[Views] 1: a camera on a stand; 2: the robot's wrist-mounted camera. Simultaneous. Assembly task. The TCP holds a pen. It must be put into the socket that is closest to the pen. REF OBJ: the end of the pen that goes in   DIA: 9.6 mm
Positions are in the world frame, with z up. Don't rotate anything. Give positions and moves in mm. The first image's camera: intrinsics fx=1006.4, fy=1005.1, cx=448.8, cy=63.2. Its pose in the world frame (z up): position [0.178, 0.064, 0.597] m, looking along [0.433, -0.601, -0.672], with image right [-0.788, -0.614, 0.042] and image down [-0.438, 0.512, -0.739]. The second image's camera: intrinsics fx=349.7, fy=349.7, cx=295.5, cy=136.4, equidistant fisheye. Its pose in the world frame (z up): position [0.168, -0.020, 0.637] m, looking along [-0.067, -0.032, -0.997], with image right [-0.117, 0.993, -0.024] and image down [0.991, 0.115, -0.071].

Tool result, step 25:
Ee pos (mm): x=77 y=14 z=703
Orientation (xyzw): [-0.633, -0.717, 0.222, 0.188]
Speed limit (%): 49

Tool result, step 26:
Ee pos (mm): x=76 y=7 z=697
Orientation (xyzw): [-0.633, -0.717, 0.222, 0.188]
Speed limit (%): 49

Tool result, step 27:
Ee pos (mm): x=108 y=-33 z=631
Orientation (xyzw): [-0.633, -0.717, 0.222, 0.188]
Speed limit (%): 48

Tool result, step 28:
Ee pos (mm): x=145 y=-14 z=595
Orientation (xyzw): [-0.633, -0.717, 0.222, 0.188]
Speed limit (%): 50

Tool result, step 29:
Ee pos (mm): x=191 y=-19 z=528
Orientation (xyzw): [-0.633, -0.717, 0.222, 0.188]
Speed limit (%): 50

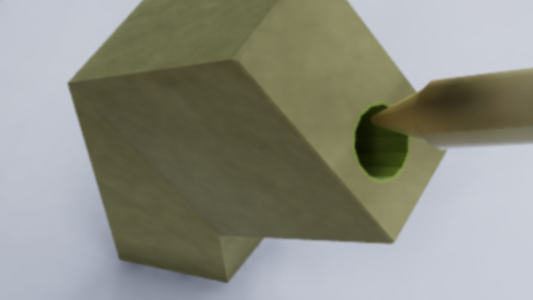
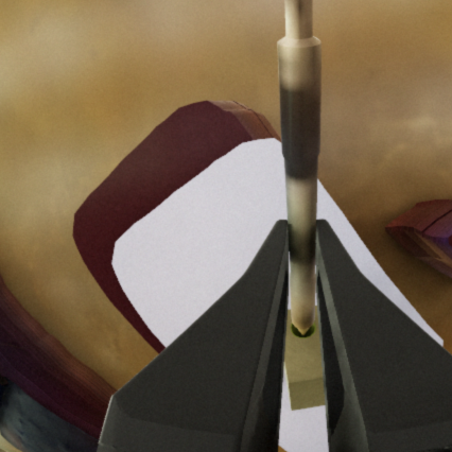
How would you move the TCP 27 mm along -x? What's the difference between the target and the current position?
x=-27 y=0 z=0
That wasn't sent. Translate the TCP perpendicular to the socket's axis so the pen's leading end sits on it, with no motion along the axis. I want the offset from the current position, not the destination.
x=-2 y=0 z=-3
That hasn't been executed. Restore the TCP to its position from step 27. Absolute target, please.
x=108 y=-33 z=631
